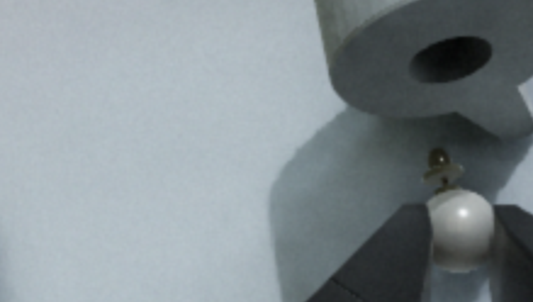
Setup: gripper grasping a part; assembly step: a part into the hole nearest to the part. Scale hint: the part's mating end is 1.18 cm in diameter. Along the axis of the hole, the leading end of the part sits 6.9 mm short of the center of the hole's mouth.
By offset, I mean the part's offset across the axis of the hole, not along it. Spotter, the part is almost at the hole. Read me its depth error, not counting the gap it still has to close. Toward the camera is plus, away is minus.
-14.8 mm
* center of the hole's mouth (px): (450, 61)
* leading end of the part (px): (435, 149)
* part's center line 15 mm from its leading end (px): (459, 236)
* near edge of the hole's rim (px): (445, 39)
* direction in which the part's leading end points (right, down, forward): [-0.23, -0.93, 0.30]
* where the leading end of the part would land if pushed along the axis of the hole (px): (426, 112)
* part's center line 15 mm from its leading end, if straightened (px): (457, 236)
